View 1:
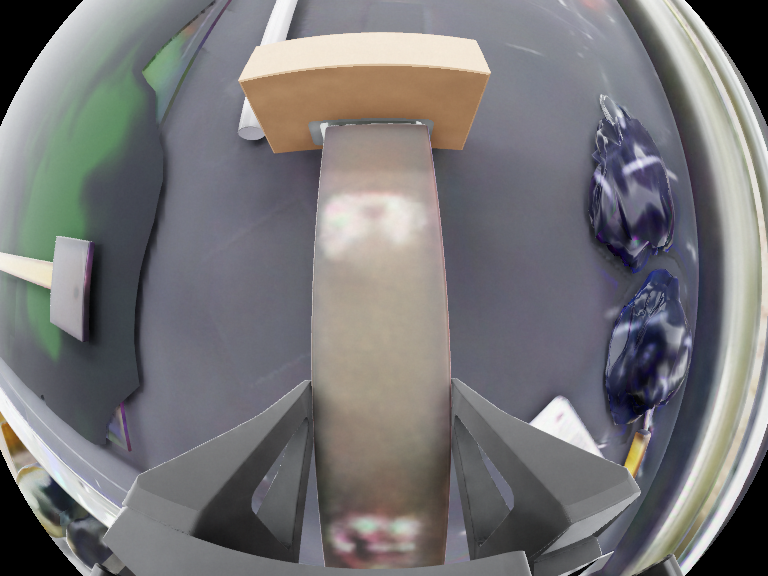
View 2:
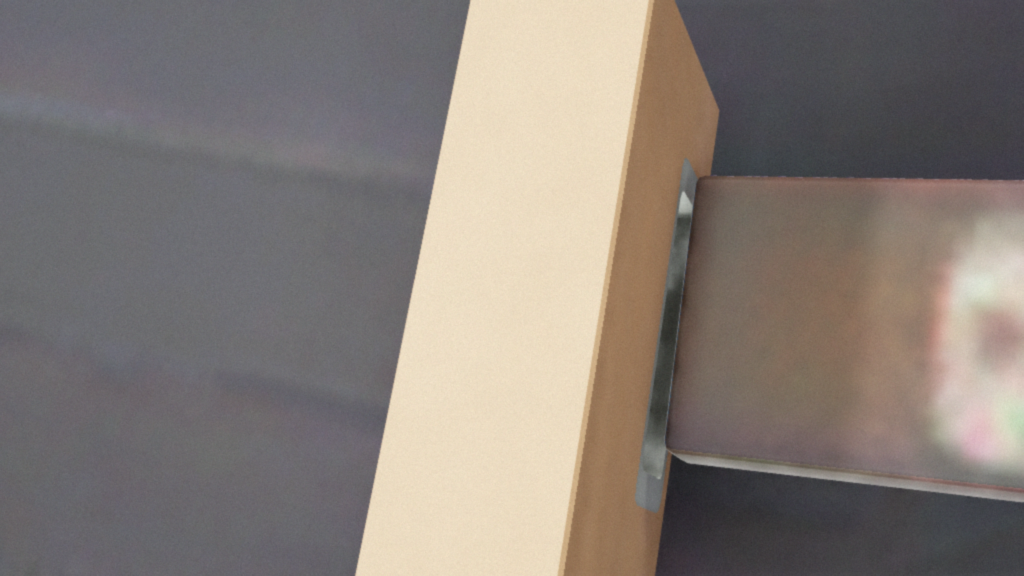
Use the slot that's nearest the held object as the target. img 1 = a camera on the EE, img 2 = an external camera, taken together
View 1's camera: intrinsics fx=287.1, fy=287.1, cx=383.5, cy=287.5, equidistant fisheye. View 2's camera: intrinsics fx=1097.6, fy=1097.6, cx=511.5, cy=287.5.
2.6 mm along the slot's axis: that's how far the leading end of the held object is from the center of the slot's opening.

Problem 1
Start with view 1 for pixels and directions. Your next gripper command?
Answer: Move the held object 3.0 mm left and 2.0 mm farther from the camera. Then push it straight in.

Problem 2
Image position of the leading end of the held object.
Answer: (376, 132)

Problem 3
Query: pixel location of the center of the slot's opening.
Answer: (371, 131)

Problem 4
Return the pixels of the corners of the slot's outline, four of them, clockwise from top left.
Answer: (319, 123), (422, 121), (419, 141), (324, 142)

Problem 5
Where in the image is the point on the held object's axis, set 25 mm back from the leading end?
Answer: (377, 169)

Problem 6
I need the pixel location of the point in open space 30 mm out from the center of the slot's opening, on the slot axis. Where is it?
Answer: (370, 176)

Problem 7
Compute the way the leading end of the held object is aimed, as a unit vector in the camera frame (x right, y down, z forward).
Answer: [-0.02, -0.97, 0.23]

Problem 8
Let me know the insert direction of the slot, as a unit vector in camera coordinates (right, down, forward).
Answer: [-0.01, -0.98, 0.21]

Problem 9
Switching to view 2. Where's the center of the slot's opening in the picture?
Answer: (671, 334)

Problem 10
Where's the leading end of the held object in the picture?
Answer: (685, 317)

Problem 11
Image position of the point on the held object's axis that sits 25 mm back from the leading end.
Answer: (825, 327)

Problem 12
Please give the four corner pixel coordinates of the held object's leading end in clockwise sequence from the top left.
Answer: (694, 172), (709, 201), (677, 461), (658, 448)

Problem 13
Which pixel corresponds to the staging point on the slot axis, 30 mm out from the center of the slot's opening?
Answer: (838, 350)

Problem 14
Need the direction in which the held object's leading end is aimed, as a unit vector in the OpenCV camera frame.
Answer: [-0.92, -0.06, 0.39]

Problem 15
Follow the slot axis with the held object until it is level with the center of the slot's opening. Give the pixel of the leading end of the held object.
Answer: (671, 316)

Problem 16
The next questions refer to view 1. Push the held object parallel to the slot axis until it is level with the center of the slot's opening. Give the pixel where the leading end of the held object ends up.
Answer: (376, 128)
